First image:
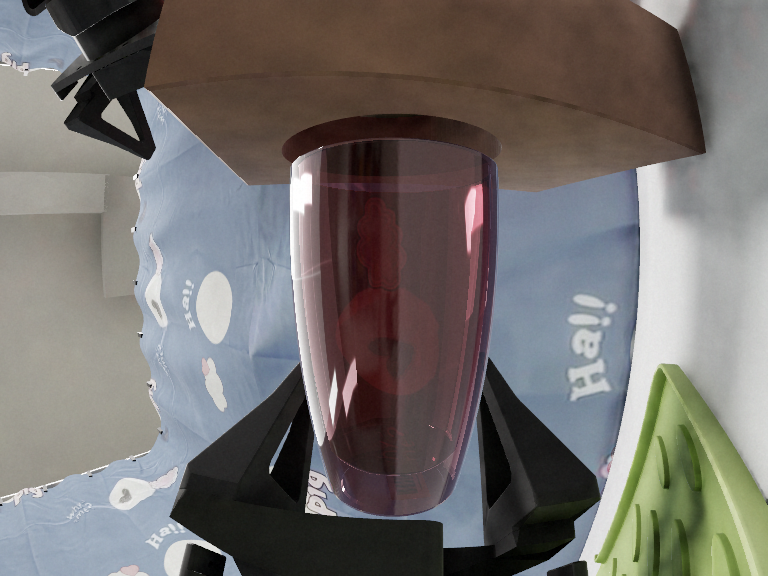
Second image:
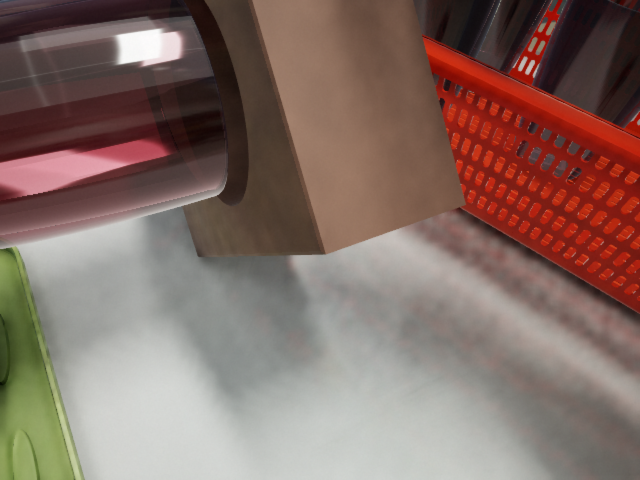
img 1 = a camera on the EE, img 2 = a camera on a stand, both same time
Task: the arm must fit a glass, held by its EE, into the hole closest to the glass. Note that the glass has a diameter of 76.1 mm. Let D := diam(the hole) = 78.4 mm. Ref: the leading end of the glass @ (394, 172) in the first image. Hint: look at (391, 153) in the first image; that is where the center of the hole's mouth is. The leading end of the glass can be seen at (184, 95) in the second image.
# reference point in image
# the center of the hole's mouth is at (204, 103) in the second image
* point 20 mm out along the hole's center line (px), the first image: (392, 207)
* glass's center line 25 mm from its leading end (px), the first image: (394, 239)
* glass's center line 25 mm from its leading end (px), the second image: (114, 110)
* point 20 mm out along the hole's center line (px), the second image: (150, 113)
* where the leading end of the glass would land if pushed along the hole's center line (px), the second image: (199, 93)
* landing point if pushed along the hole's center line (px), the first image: (393, 157)
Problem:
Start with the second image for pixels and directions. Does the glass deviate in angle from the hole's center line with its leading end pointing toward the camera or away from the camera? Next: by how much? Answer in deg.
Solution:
1.7 degrees away
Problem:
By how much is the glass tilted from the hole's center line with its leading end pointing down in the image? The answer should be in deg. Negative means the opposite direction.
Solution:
-1.8
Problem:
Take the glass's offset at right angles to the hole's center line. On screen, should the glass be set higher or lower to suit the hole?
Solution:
lower
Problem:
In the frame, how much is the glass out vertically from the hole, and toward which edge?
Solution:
4.0 mm, toward the top edge
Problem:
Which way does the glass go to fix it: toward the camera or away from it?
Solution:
Toward the camera, 2.7 mm.
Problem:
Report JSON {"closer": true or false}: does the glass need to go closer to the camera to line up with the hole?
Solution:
{"closer": true}
